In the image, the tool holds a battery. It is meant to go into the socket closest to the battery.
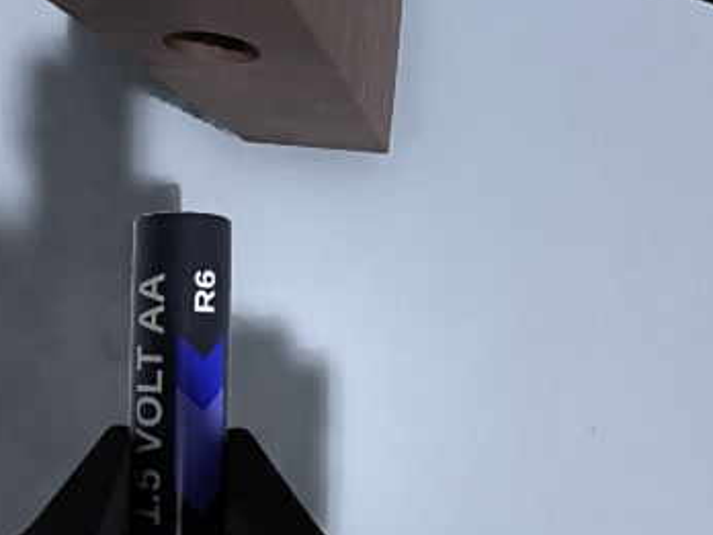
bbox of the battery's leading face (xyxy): [134, 209, 231, 225]
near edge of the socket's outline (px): (213, 32)
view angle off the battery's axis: 80.3°
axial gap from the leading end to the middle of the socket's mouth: 26 mm
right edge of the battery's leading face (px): (231, 219)
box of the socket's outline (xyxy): [162, 31, 260, 63]
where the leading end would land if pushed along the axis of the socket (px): (209, 48)
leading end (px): (183, 218)
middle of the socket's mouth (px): (211, 48)
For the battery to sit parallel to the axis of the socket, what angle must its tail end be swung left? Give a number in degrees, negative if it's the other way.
7.8
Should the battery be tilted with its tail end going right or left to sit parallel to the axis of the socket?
left
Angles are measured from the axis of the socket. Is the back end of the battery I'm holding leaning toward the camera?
Yes.
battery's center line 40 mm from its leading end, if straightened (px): (139, 487)
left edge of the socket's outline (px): (162, 40)
